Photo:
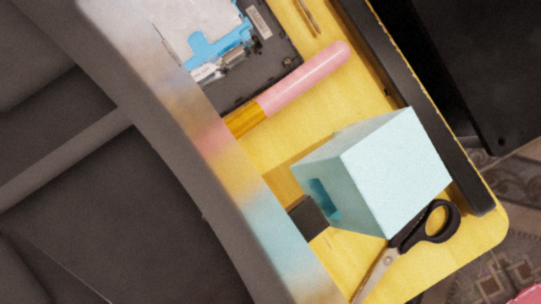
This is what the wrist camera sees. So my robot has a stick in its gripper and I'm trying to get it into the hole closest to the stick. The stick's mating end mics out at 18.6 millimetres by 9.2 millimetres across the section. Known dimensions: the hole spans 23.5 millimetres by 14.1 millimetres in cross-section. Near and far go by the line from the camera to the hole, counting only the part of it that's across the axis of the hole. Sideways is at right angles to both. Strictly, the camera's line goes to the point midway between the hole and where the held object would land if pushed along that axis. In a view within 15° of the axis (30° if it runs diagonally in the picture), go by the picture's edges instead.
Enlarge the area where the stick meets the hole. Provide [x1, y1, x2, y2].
[280, 140, 390, 250]
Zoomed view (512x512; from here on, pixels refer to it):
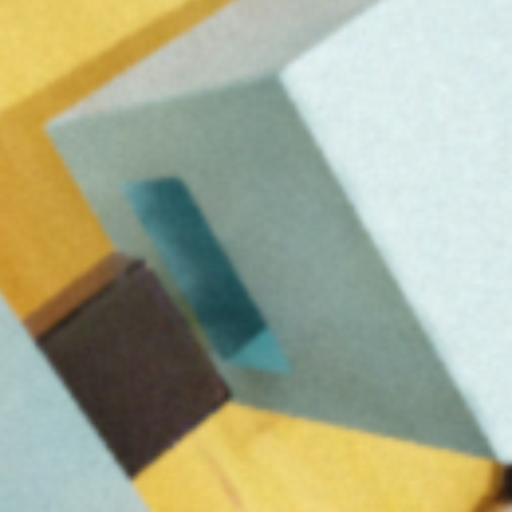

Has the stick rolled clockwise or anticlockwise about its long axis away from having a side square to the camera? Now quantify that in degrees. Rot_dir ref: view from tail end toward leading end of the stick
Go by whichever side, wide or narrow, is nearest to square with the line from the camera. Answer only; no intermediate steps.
clockwise, 20°

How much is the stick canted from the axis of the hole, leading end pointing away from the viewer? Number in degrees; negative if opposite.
-11

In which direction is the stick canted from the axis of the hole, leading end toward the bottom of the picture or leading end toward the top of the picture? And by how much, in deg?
0°

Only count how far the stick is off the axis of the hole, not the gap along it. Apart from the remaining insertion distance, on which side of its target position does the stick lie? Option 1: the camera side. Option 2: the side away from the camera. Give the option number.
2

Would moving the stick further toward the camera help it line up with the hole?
Yes

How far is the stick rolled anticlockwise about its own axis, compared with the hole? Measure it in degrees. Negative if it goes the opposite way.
-1
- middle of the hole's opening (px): (203, 274)
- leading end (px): (175, 320)
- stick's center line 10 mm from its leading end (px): (103, 375)
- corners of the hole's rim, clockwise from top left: (118, 183), (180, 176), (296, 375), (223, 363)
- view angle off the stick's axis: 78°
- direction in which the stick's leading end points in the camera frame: [0.81, -0.56, 0.18]
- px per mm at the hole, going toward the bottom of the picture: 9.7
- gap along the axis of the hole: 4 mm
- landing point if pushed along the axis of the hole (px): (201, 300)
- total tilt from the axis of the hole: 11°
